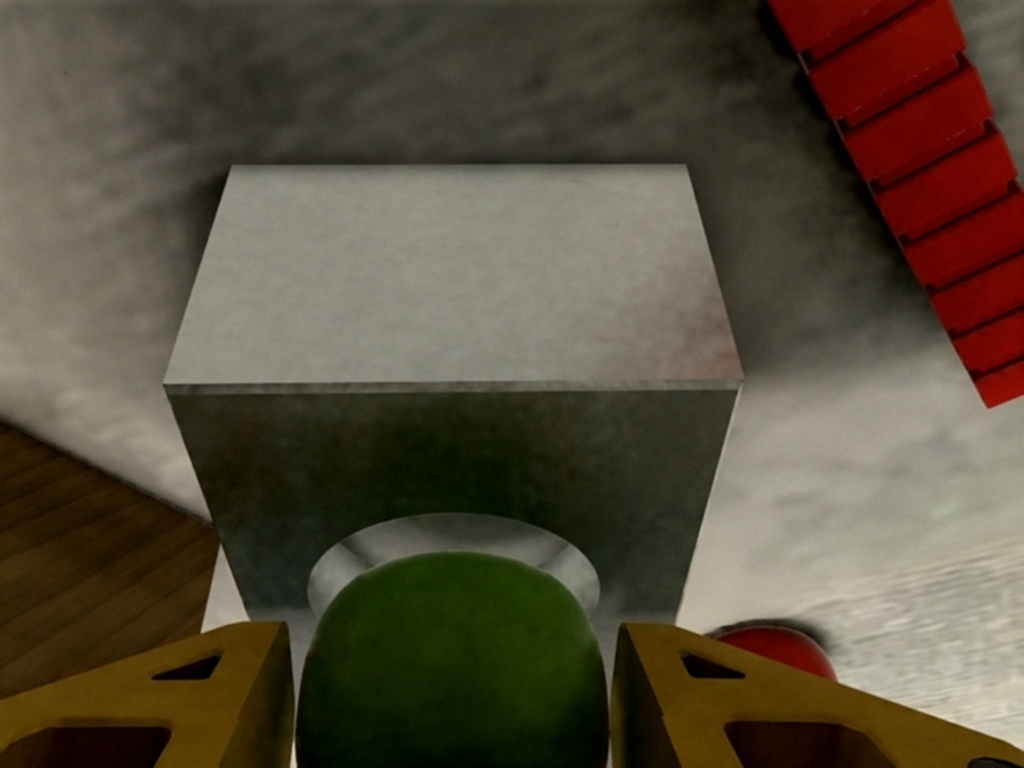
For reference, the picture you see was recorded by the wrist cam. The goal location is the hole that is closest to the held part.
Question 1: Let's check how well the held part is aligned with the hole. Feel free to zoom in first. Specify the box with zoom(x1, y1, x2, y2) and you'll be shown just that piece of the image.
zoom(210, 248, 730, 768)
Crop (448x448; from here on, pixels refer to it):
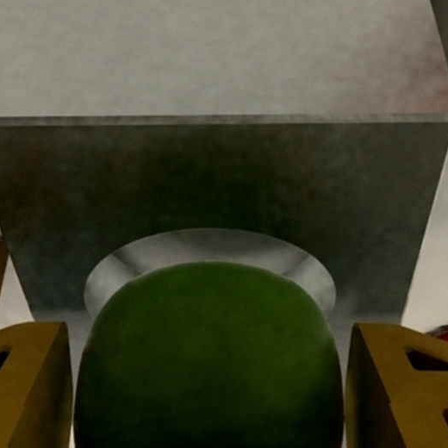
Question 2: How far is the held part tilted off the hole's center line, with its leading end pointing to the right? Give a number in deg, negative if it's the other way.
0
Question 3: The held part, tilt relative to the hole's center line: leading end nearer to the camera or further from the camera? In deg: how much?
Nearer, 1°
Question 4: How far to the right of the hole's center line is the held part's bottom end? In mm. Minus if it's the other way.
0
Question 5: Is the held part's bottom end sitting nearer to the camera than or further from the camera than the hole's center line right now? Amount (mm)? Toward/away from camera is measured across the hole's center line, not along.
Nearer, 5 mm
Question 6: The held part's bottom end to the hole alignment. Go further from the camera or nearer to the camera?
Further
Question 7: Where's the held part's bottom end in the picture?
[212, 313]
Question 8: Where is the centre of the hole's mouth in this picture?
[210, 302]
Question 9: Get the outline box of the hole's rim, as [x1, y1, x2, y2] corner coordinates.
[84, 228, 336, 361]
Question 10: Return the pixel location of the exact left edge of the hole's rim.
[84, 301]
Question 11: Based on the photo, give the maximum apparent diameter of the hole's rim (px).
252 px
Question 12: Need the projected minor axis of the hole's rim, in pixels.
133 px
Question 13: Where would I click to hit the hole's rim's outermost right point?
[335, 302]
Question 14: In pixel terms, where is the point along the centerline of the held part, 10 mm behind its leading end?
[210, 397]
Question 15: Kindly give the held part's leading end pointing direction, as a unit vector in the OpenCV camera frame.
[-0.02, -0.74, 0.67]
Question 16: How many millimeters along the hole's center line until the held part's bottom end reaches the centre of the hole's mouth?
5 mm
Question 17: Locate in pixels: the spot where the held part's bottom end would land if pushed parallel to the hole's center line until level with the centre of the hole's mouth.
[212, 278]
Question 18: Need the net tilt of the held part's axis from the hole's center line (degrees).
1°
